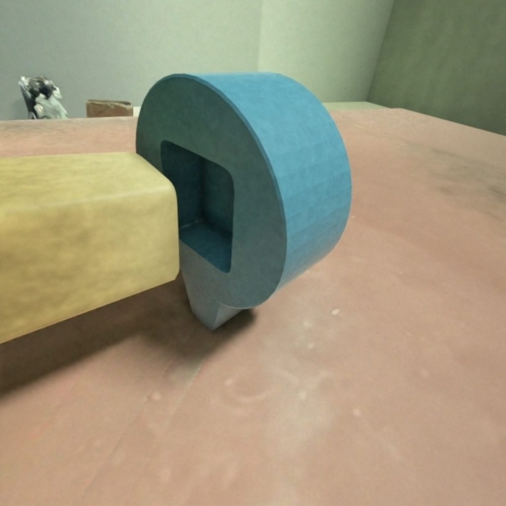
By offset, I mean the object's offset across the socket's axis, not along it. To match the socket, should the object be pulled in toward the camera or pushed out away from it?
Pulled in
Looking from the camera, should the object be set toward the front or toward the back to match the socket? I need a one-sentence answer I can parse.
It should be set toward the front.
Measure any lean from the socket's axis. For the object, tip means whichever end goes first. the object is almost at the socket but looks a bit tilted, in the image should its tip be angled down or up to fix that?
its tip should be angled up.
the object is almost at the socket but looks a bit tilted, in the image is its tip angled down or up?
its tip is angled down.
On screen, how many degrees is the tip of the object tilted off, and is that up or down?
8°, down
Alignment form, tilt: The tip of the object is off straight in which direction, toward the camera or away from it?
The tip is off straight by 6° toward the camera.
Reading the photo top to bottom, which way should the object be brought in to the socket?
Toward the bottom
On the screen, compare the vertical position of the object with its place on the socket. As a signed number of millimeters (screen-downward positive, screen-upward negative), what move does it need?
+2.3 mm
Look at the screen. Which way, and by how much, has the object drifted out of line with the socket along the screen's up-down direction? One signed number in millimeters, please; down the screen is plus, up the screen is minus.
-2.3 mm
